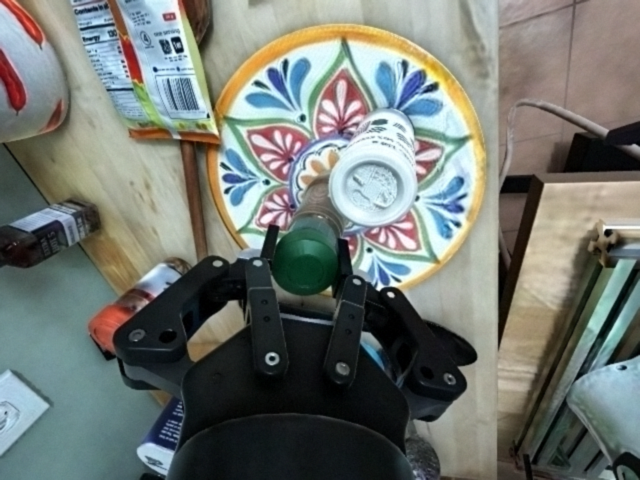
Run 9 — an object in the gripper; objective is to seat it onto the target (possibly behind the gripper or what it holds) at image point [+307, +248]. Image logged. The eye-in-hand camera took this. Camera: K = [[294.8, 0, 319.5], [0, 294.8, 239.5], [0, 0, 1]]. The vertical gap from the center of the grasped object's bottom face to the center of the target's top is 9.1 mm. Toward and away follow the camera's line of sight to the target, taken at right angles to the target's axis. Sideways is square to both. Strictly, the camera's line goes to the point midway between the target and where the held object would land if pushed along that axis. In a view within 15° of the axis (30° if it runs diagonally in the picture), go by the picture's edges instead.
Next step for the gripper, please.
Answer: Tilt the object's tail end 13° to the left and 8° further from the camera, pivoting on its leading end. Then push it straight on.

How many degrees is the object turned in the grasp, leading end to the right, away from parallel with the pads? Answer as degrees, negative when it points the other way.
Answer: -2
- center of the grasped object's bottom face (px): (305,256)
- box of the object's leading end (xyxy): [273, 228, 335, 281]
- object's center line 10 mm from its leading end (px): (305,264)
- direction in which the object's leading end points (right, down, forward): [-0.06, -0.47, 0.88]
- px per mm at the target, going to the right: 1.5
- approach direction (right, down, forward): [0.20, -0.50, 0.84]
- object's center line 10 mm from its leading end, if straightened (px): (301,265)
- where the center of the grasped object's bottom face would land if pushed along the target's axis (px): (308,248)
